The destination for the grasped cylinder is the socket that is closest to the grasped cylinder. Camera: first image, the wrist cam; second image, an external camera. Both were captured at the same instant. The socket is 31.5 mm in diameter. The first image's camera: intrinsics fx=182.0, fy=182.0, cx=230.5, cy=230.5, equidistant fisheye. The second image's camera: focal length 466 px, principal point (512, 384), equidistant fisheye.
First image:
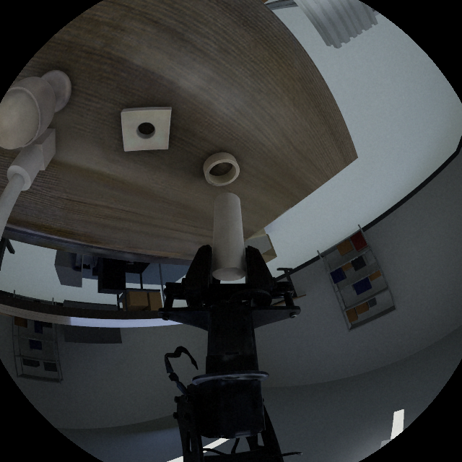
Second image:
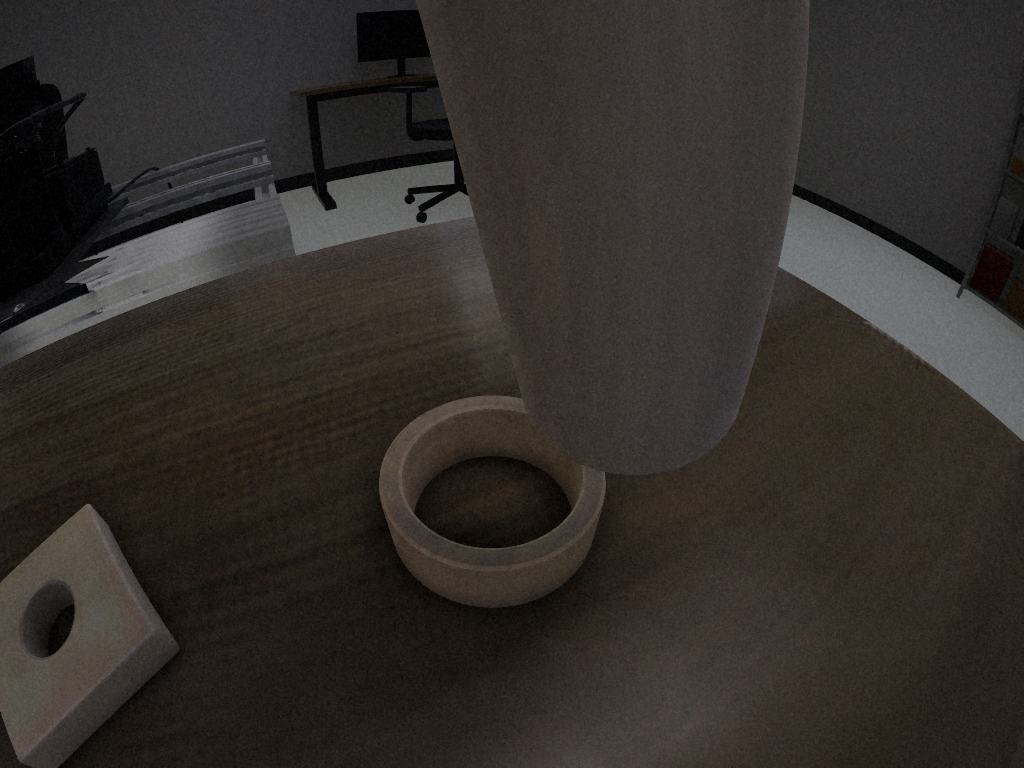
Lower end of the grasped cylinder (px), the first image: (227, 202)
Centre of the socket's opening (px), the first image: (222, 173)
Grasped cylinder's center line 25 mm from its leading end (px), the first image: (227, 218)
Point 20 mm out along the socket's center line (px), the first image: (226, 185)
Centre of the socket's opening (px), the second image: (492, 467)
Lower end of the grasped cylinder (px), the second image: (632, 377)
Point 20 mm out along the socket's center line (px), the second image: (490, 379)
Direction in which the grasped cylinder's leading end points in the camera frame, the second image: [0.18, 0.64, 0.75]
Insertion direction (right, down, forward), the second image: [-0.02, 0.77, 0.63]
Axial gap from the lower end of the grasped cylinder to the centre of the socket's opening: 27 mm
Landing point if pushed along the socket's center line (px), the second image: (601, 500)
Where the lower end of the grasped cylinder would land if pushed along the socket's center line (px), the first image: (222, 186)
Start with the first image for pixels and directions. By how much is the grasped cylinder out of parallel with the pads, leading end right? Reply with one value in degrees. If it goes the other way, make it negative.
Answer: 0.0
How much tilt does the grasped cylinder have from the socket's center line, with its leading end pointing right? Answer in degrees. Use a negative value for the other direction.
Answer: 11.4
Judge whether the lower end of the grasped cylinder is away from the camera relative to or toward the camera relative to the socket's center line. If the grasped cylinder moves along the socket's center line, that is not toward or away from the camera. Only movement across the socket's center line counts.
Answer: Away
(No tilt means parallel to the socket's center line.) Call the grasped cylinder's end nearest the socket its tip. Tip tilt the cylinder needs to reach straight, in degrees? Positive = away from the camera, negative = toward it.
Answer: -10.3°
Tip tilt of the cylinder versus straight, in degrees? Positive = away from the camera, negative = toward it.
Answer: +10.3°
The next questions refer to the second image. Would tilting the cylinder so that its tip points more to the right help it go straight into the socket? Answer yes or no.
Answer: no
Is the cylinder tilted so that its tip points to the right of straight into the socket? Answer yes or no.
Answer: yes
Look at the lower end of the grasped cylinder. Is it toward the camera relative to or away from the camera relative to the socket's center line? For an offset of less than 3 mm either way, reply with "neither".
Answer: Toward
